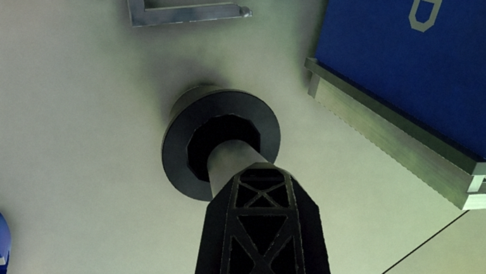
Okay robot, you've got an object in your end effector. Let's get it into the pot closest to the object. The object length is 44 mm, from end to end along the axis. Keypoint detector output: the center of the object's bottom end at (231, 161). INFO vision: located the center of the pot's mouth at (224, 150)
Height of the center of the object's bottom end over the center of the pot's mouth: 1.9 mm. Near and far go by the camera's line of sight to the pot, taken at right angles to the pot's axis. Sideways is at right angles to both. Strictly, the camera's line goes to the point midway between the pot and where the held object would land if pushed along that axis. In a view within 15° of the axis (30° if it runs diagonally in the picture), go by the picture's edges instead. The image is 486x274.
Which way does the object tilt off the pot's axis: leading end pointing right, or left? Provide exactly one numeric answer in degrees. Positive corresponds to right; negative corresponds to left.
2
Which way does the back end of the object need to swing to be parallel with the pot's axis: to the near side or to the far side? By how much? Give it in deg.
far side, 1°
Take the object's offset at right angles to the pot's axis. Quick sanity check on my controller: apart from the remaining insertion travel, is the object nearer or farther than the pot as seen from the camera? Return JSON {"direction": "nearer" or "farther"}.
{"direction": "farther"}
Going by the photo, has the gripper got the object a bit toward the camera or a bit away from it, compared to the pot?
A bit away from the camera, 5.2 mm.
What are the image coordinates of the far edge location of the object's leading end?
(242, 178)
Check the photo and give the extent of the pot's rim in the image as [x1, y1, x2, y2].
[187, 115, 259, 182]
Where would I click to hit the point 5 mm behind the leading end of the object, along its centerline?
(234, 167)
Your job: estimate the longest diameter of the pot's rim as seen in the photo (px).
75 px
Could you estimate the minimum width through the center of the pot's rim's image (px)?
63 px
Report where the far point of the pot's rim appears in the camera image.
(240, 175)
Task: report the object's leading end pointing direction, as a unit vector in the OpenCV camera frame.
[-0.30, -0.44, 0.84]
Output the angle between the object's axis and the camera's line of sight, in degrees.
34°
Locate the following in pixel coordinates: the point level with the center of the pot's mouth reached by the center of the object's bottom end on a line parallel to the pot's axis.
(229, 159)
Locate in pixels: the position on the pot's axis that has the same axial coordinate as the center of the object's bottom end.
(225, 152)
